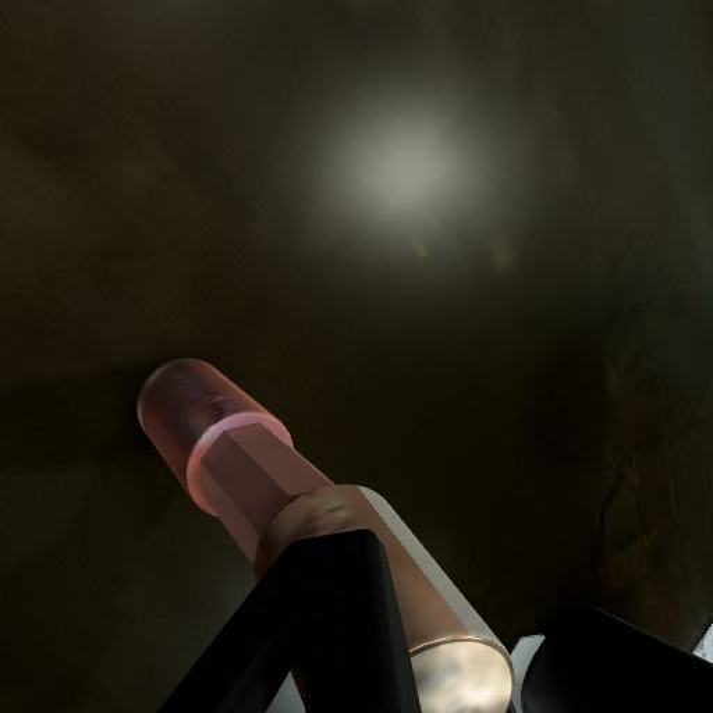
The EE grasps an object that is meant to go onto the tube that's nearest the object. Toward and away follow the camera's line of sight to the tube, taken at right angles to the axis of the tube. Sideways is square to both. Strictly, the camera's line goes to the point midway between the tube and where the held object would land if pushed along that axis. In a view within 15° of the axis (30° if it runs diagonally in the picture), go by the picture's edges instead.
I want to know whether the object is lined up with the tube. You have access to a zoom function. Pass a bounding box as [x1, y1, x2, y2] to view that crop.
[200, 370, 460, 630]
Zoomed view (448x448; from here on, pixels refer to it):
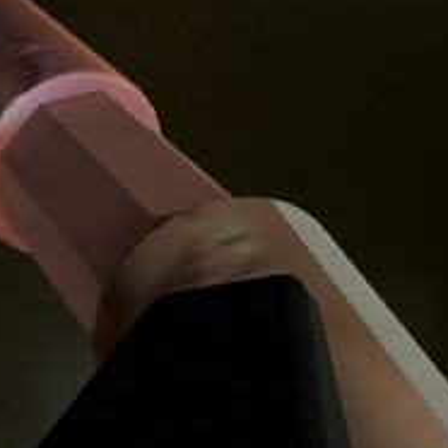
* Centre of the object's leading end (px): (218, 309)
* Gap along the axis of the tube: 4.4 mm
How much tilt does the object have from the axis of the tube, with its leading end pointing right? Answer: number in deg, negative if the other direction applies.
9
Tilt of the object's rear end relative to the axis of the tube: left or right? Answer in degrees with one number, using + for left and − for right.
9
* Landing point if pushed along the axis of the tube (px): (198, 288)
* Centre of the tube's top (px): (193, 292)
